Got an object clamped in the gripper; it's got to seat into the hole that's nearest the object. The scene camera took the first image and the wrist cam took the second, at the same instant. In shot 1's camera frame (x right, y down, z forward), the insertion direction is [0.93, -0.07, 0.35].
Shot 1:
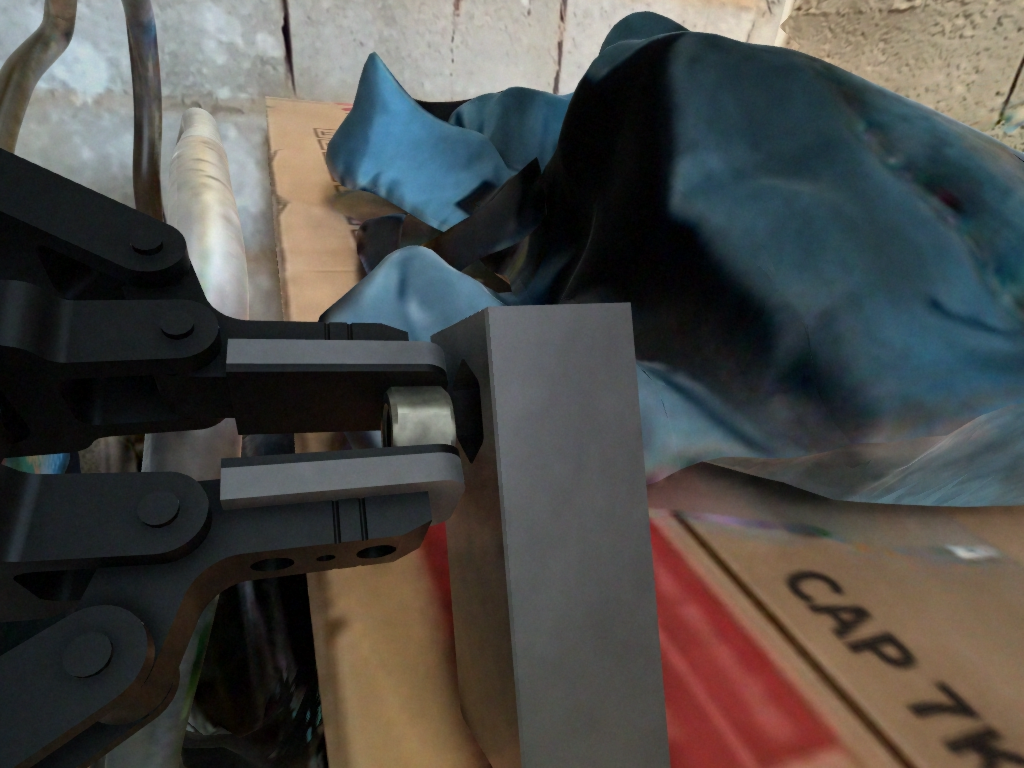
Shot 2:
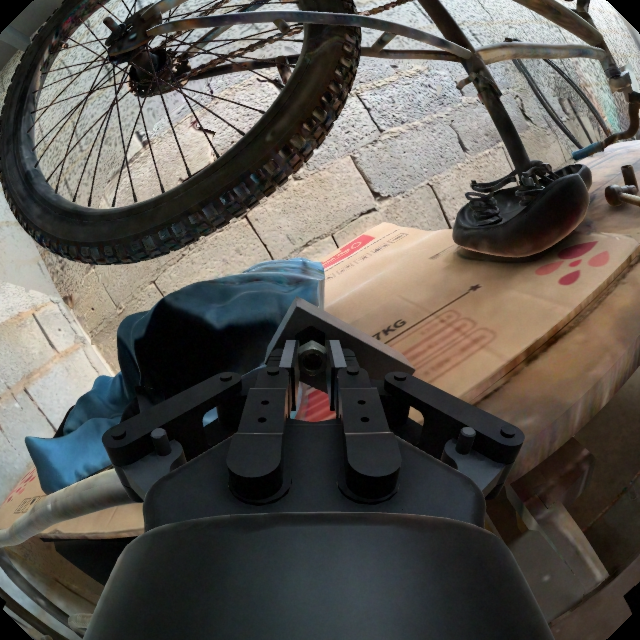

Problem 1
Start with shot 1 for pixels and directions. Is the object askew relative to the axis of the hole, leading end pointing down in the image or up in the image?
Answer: down
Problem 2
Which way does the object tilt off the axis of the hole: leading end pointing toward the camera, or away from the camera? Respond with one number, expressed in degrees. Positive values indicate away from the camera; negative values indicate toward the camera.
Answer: -0.6
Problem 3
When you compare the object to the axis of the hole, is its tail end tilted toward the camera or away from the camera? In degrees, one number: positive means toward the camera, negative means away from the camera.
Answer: -0.6
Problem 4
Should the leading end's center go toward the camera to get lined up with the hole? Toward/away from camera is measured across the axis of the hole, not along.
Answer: yes
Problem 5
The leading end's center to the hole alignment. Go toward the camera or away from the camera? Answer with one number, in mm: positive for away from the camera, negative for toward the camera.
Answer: -5
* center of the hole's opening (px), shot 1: (467, 411)
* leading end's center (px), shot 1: (445, 430)
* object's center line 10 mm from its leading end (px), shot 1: (392, 432)
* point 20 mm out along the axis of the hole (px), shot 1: (355, 421)
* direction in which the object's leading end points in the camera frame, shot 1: [0.94, -0.02, 0.34]
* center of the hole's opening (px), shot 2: (310, 342)
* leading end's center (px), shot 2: (312, 354)
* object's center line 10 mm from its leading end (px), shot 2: (312, 361)
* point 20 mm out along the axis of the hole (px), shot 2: (313, 357)
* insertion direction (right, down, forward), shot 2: [-0.09, -0.28, 0.96]
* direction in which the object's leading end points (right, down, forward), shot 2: [-0.03, -0.26, 0.96]
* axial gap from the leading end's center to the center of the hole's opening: 3 mm
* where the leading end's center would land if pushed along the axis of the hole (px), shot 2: (311, 352)
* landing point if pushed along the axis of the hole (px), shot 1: (461, 428)
